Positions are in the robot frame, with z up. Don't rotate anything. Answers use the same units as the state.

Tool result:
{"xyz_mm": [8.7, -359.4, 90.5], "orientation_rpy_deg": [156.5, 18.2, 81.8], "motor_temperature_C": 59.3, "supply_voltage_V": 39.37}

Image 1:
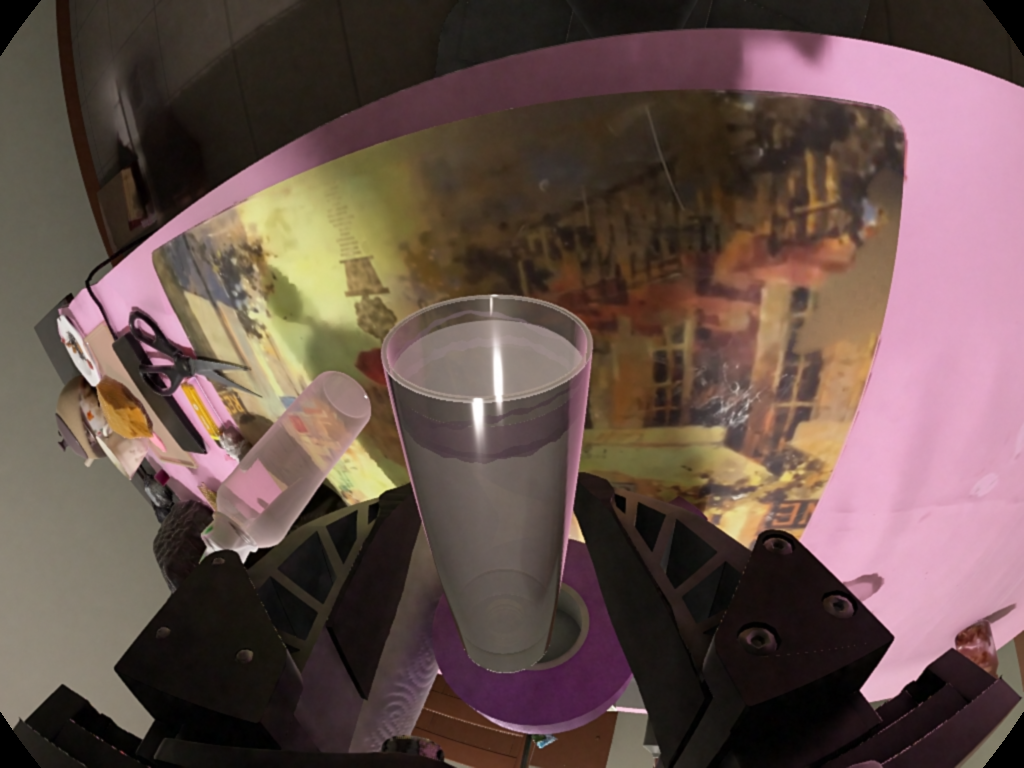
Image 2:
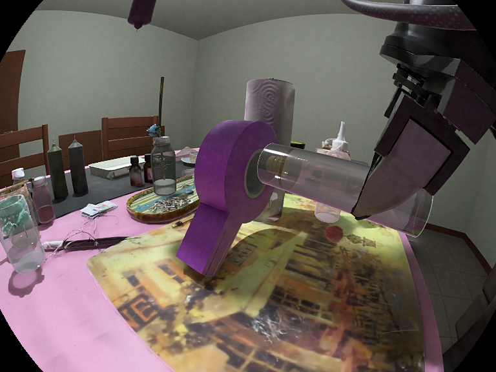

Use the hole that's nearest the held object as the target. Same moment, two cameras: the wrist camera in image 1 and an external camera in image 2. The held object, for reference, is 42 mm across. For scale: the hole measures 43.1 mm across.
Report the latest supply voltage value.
39.37 V

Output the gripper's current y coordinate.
-359.4
